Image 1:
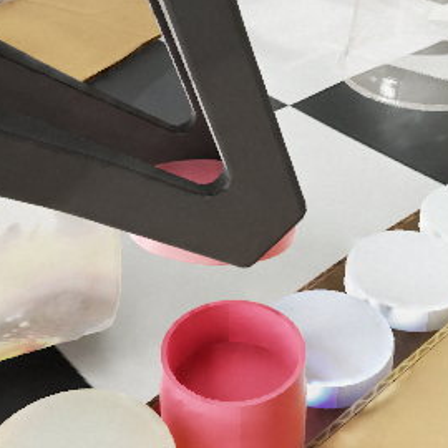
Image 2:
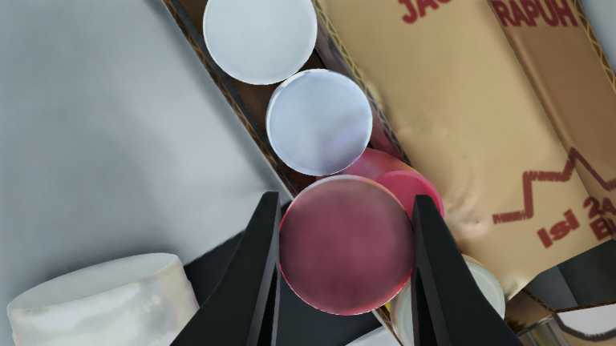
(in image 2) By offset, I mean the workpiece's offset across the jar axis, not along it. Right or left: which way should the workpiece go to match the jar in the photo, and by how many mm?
Right, 16.5 mm

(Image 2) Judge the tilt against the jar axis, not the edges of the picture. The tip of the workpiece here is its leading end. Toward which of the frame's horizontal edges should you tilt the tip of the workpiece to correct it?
Toward the top edge

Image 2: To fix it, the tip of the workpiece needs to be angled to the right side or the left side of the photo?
It needs to be angled to the left side.
